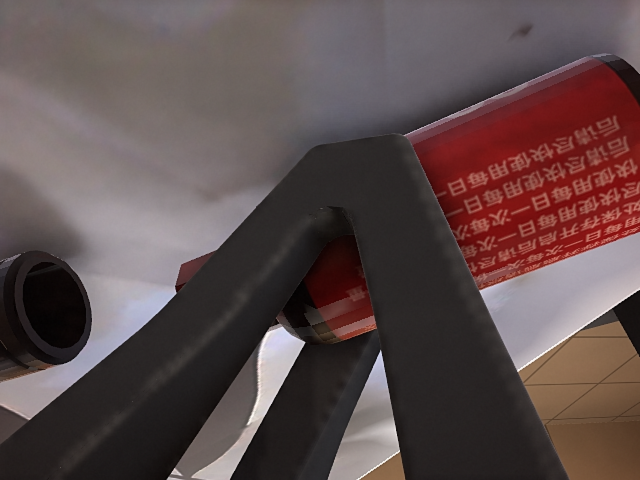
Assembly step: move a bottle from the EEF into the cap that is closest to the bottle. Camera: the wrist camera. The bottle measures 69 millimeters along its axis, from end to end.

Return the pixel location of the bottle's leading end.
(201, 307)
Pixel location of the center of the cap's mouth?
(56, 304)
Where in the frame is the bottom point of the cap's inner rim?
(69, 347)
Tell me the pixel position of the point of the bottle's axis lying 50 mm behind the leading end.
(503, 187)
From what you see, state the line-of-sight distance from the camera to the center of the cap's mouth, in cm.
10.1 cm
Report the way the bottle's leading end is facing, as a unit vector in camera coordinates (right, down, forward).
[-0.91, 0.37, 0.18]
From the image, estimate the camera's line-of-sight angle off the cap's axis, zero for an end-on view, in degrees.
54 deg
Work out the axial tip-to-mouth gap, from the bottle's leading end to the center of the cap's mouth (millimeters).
24 mm
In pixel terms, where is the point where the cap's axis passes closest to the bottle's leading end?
(186, 263)
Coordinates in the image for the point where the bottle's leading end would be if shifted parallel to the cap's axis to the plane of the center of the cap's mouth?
(71, 346)
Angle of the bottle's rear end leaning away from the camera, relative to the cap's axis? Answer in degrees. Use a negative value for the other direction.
-1
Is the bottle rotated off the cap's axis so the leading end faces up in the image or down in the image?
down
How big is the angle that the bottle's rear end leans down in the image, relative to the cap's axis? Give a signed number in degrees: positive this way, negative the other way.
-5
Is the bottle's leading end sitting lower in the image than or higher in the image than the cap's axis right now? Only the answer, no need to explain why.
lower
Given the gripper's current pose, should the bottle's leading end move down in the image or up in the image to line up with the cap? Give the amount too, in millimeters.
up, 8 mm
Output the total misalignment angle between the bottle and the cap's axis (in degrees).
5 deg
